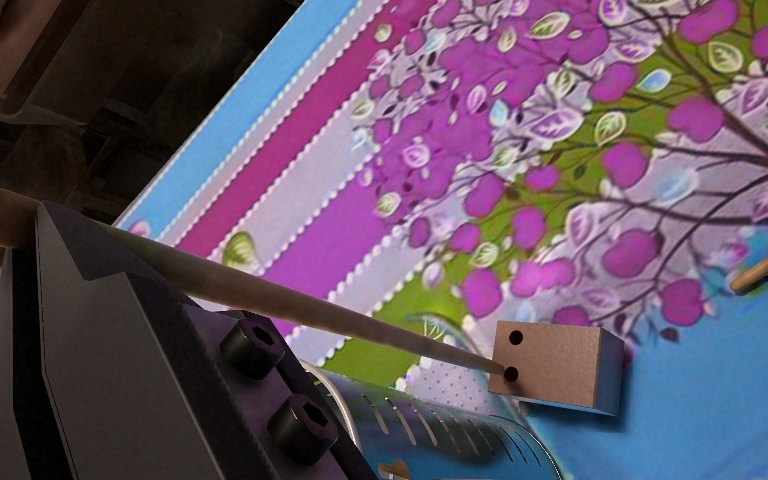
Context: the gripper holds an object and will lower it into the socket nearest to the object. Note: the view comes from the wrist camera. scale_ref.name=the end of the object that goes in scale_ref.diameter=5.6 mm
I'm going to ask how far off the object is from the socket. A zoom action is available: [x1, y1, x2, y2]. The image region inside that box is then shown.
[440, 330, 540, 430]
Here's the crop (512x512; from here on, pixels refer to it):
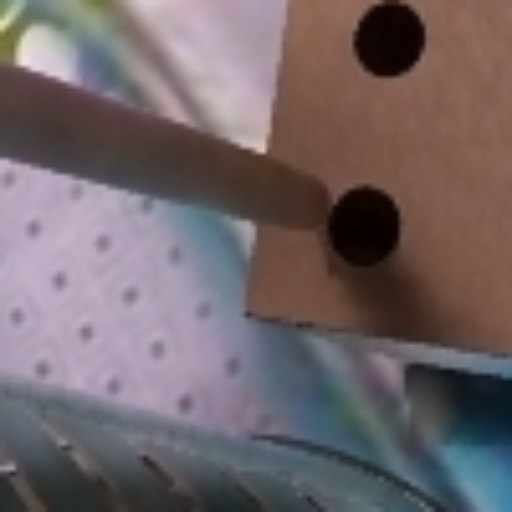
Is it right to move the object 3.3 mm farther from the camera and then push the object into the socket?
No. That move goes the wrong way. Tilt the object's rear end 11.2° farther from the camera, pivoting on its leading end. Shift the object 3.3 mm closer to the camera. Then push it straight in.
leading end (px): [311, 205]
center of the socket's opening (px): [364, 226]
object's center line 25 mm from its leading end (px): [217, 176]
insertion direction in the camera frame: [0.61, 0.32, 0.73]
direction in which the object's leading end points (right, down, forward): [0.46, 0.27, 0.85]
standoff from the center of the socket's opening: 3.6 mm
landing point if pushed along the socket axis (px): [331, 212]
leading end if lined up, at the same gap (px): [345, 219]
